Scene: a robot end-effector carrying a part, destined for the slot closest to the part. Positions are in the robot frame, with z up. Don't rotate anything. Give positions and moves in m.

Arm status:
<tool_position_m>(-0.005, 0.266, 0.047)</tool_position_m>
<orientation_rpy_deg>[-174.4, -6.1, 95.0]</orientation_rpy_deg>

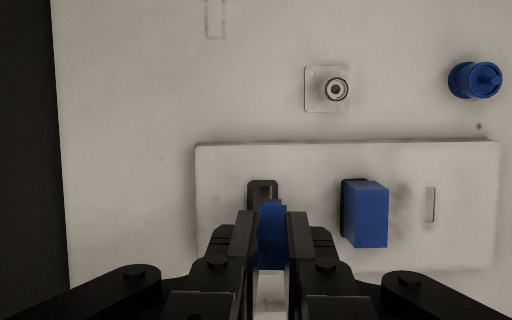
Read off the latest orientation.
[-174.4, -6.1, 95.0]
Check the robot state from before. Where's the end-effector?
(-0.005, 0.266, 0.047)
